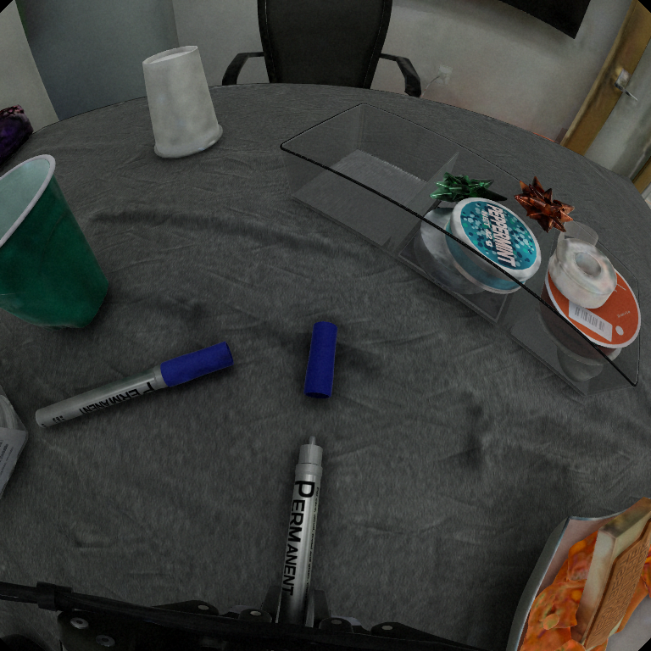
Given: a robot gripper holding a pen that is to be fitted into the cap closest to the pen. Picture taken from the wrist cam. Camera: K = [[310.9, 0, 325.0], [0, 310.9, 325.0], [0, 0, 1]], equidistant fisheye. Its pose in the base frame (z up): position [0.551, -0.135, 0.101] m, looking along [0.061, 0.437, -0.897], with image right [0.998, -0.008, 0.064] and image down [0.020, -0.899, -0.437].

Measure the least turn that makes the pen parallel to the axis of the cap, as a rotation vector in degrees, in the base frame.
[15, -2, 0]

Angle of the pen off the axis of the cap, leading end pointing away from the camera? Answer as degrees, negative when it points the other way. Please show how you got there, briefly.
If it were straight, the pen would be seen about 85° from end-on
It's seen about 69° from end-on
Its back end leans 85 - 69 = 16° towards the camera, so its leading end points away from the camera
Answer: 16

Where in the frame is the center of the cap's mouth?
(317, 395)

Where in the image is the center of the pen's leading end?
(312, 435)

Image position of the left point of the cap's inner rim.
(305, 394)

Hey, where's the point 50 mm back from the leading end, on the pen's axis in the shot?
(303, 519)

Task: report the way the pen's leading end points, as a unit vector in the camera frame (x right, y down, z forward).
[0.09, -0.75, 0.66]

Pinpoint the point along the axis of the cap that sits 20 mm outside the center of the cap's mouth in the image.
(313, 428)

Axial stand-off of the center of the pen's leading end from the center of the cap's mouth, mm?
23.9 mm

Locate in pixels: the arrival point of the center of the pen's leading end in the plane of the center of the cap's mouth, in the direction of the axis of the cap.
(317, 397)
